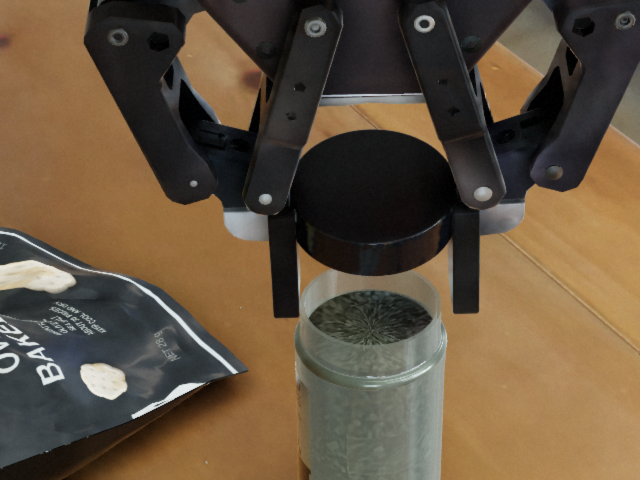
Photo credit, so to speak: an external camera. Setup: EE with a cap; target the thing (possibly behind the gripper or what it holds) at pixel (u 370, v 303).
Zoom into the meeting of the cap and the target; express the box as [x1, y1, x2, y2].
[220, 100, 530, 410]
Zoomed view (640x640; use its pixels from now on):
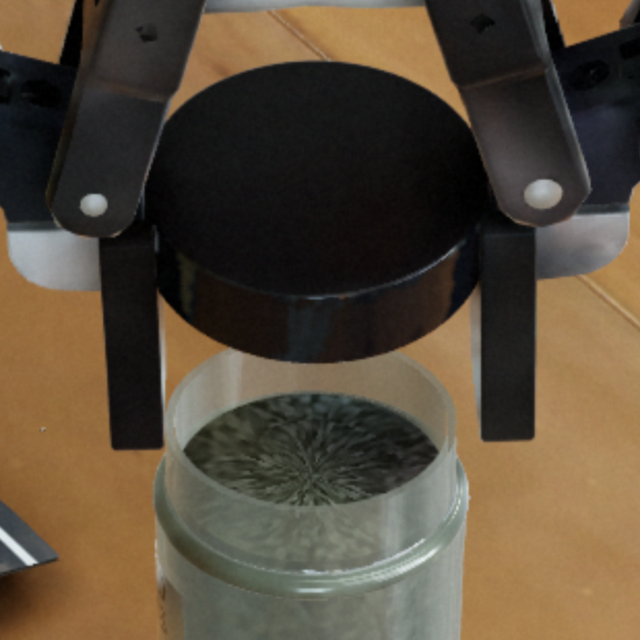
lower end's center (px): (315, 242)
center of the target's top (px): (311, 419)
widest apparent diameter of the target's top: 292 px
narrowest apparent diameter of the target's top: 177 px
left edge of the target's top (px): (164, 418)
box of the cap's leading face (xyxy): [144, 125, 486, 365]
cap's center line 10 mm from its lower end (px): (315, 186)
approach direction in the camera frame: [0.01, 0.81, 0.58]
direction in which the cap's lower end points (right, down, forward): [0.02, 0.71, 0.71]
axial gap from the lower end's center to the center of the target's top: 35 mm
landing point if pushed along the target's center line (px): (314, 450)
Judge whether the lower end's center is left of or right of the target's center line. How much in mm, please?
0 mm
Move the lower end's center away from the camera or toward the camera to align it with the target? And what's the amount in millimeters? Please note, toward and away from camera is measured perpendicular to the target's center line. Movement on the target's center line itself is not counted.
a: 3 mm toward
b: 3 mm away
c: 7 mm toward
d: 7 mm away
d
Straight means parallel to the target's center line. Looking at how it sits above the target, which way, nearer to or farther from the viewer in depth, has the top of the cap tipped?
Toward the viewer
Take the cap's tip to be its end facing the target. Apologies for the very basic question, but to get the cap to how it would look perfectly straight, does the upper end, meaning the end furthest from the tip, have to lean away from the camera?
Yes
